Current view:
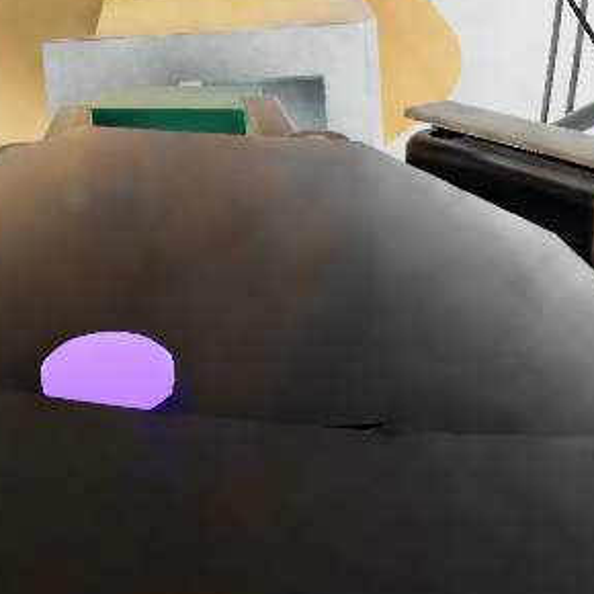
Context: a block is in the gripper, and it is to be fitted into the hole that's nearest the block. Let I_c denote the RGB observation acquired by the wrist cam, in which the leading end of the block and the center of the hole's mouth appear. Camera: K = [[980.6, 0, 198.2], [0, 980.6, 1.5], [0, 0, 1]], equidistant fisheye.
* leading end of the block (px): x=192, y=154
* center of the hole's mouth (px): x=255, y=150
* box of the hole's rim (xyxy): [179, 74, 332, 221]
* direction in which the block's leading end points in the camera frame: [0.17, -0.07, 0.98]
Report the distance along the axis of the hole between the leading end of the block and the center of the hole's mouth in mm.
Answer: Hard to tell from nearly end-on: about 0 to 8 mm. A look from the side would settle it.
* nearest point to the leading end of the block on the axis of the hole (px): x=251, y=153
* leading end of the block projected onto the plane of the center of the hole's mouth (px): x=198, y=150
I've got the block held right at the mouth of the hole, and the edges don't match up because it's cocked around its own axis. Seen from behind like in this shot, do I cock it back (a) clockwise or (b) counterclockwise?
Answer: b
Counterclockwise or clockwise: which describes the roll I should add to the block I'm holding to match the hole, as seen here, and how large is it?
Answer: Counterclockwise, 3°.
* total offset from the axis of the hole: 12 mm
